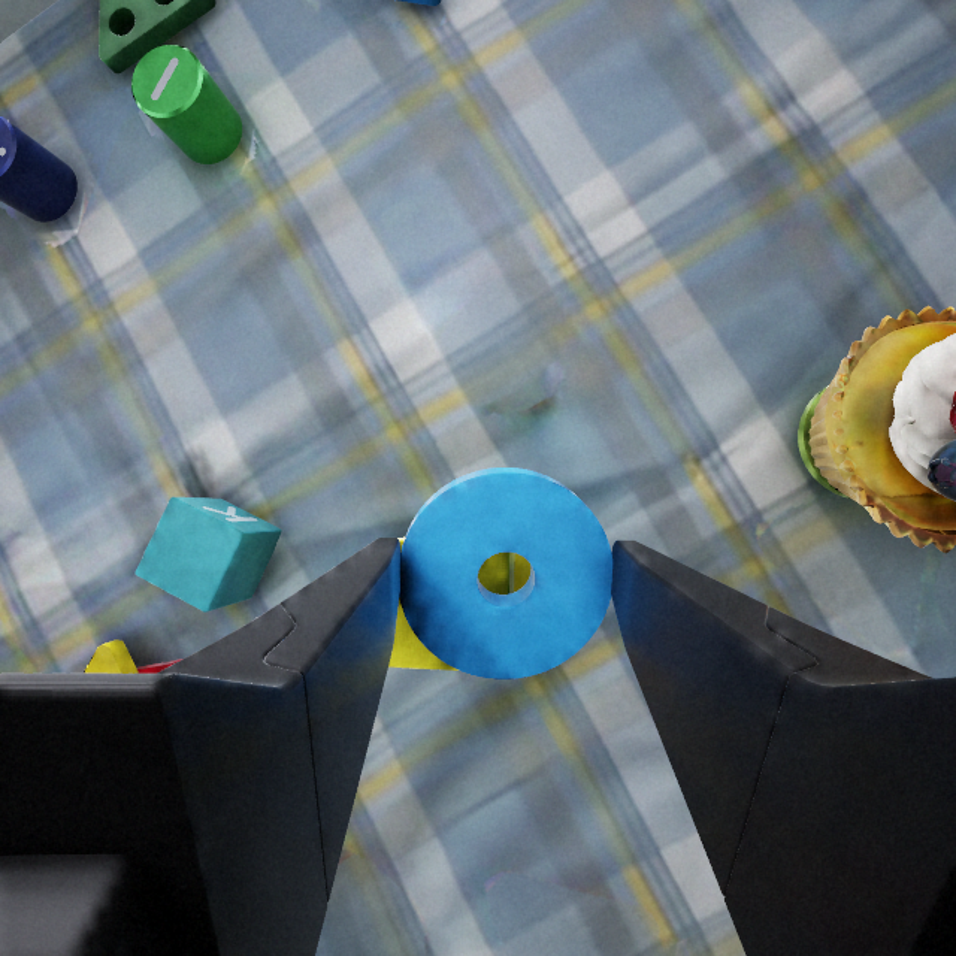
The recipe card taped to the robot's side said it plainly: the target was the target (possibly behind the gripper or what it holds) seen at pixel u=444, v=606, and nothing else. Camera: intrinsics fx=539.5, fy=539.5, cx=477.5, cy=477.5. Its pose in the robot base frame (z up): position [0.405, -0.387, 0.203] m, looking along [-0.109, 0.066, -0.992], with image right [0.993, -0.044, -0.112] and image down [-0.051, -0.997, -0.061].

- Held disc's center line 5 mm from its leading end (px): (505, 575)
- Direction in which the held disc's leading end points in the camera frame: [-0.03, -0.18, 0.98]
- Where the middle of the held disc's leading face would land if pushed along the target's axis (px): (505, 563)
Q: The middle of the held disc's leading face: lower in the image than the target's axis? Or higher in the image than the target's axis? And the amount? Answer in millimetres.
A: Higher, 10.0 mm
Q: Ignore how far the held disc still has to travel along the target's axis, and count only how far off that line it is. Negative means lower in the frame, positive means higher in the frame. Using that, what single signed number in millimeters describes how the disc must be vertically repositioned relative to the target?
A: -10.0 mm
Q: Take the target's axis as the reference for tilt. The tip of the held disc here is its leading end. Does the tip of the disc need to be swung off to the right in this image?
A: Yes.
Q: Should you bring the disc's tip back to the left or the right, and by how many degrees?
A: The right, 8°
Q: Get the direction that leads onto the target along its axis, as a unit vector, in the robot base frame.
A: [0.00, 0.00, -1.00]
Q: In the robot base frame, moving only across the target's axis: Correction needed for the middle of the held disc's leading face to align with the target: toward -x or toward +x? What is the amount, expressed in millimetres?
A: -x, 14.7 mm
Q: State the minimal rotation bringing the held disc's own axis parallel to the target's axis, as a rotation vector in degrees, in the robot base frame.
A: [-14, -8, 0]
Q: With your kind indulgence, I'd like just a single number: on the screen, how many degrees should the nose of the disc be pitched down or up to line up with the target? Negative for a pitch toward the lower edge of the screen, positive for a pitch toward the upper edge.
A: -14°
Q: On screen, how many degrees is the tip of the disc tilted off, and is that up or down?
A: 14°, up
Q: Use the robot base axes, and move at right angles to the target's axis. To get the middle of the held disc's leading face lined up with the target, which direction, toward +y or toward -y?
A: -y
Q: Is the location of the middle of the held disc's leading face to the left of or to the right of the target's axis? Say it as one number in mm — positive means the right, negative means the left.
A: 14.3
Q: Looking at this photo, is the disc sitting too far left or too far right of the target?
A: It's sitting too far right.
